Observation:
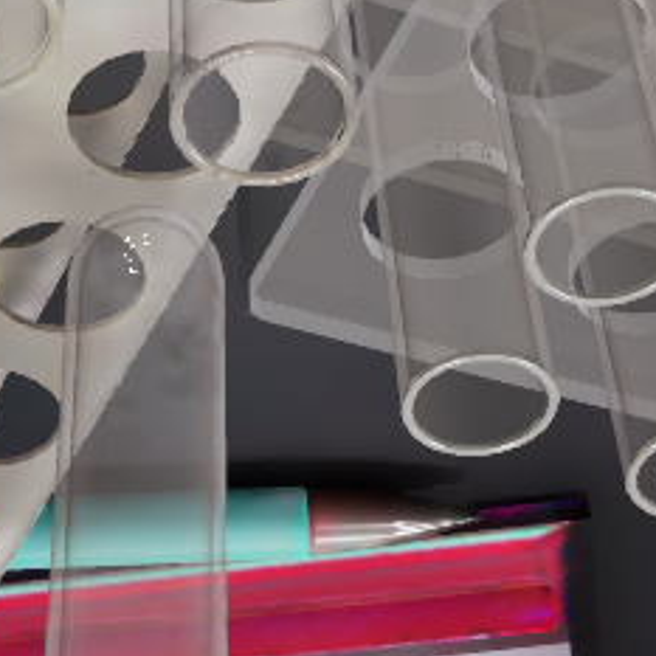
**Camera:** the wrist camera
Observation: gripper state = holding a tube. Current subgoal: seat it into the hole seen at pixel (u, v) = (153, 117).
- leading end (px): [147, 224]
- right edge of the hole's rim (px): [242, 116]
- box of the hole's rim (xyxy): [66, 50, 240, 180]
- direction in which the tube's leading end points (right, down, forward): [0.01, -0.73, 0.68]
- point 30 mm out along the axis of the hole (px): [155, 435]
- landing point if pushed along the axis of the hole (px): [147, 205]
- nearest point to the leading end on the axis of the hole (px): [153, 136]

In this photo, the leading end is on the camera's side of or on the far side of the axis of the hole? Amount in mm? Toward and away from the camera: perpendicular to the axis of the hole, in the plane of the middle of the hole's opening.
9 mm to the far side

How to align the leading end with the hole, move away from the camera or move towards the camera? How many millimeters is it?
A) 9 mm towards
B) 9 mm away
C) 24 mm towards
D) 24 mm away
A

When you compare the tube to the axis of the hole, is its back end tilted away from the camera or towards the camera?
away

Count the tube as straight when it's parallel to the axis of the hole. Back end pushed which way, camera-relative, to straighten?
Toward the camera.

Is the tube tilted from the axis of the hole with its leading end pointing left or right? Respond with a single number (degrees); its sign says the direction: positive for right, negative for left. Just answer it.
1
